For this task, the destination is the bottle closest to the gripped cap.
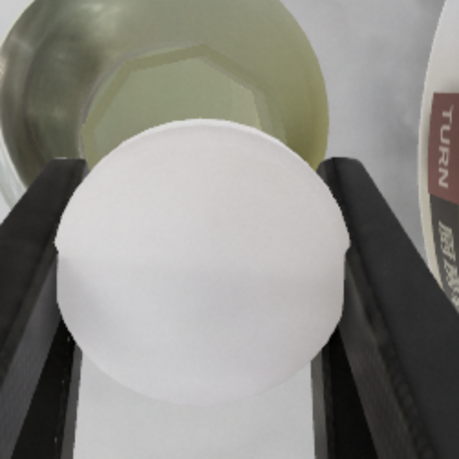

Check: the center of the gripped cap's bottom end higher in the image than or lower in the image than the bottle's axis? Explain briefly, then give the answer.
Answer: Leading end at (201, 249), bottle at (187, 148)
Gap along the axis ≈ 4.8 mm
Pushed straight on, it lands at (197, 241)
Its miss has a component of 93.2 px down in the image
Scale that way ≈ 7.97 px/mm
Offset = 93.2 / 7.97 = 11.7 mm
Answer: Lower

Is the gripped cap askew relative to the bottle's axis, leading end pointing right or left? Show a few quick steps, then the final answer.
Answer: Leading end at (201, 249)
10 mm back along its center line: (202, 271)
If it were straight, that would be at (213, 269)
The difference has a component of 10.5 px left
At about 9.67 px/mm, that's 10.5 / 9.67 = 1.1 mm
Its back end leans asin(1.1 / 10) = 6° that way, so its leading end points right
Answer: Right
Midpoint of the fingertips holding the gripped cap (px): (203, 187)
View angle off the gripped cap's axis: 14 degrees
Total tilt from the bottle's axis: 6 degrees
